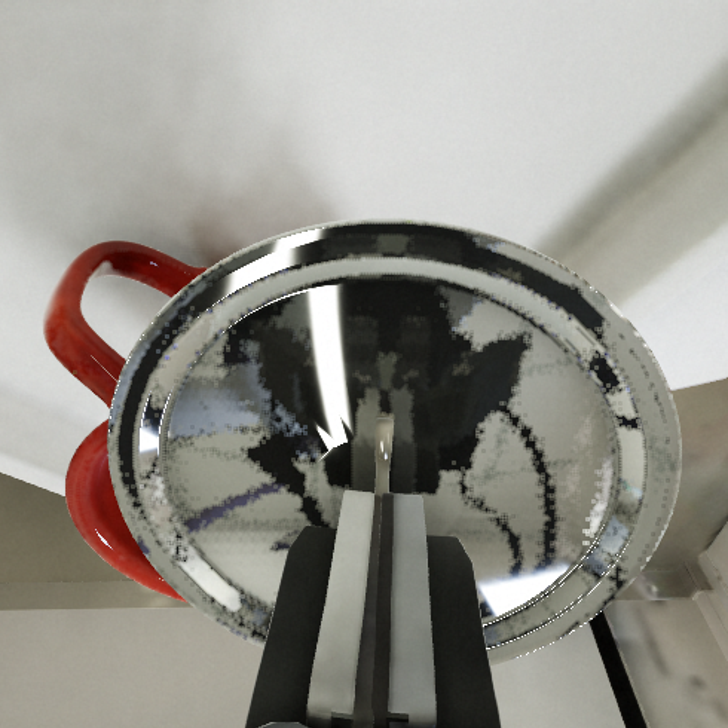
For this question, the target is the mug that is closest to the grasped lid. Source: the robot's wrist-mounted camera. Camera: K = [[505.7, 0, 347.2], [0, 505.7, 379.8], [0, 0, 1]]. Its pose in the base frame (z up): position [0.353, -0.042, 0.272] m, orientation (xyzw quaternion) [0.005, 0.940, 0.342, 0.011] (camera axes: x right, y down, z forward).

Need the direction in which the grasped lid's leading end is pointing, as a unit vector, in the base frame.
[-0.06, 0.22, -0.97]

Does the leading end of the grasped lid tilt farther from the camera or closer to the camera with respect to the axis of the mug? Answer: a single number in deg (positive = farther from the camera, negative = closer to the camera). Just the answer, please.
12

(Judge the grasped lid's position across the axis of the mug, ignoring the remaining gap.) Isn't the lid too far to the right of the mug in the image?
Yes

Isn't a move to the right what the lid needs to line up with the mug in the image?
No

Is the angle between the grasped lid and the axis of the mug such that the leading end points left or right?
Right

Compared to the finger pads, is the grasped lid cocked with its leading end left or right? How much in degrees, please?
Can't tell exactly from this view: probably between 11° left and 76° right. I'd look again from closer, or from another side.

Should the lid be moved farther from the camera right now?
Yes

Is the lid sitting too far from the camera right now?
No

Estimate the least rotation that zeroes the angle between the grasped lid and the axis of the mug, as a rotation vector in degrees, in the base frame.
[-13, -4, 0]

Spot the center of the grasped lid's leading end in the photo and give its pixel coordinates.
(380, 490)

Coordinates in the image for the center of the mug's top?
(257, 532)

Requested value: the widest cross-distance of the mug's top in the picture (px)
382

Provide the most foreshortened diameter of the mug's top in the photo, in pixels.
219

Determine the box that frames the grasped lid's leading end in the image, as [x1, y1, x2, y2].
[153, 260, 626, 641]

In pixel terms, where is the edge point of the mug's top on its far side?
(259, 617)

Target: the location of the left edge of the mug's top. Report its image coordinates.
(67, 518)

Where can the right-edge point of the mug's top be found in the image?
(439, 545)

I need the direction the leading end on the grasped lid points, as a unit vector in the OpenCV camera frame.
[0.08, -0.46, 0.89]

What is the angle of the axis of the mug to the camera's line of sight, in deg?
57

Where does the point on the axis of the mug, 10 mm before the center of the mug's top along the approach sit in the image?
(250, 569)

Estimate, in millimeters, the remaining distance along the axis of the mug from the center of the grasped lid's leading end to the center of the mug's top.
12.3 mm

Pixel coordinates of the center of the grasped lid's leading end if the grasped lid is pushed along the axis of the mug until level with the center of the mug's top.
(378, 443)

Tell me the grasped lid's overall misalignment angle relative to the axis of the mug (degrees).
13
